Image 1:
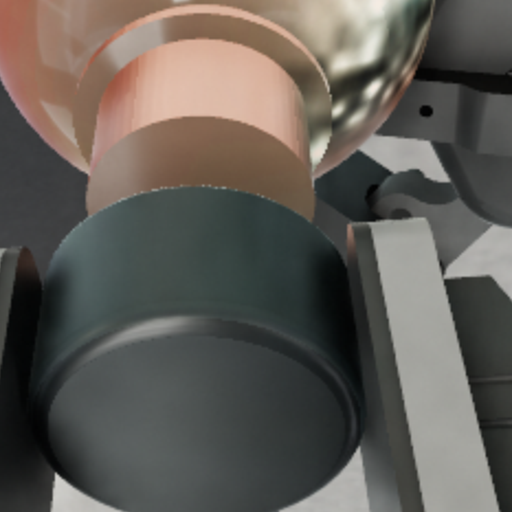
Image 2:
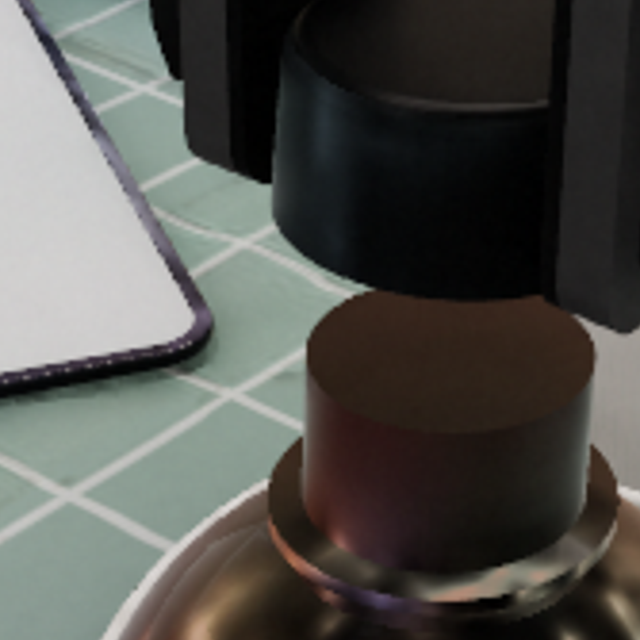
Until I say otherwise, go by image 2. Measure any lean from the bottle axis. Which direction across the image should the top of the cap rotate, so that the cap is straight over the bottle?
Left

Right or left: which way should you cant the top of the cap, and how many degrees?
Left, 2 degrees
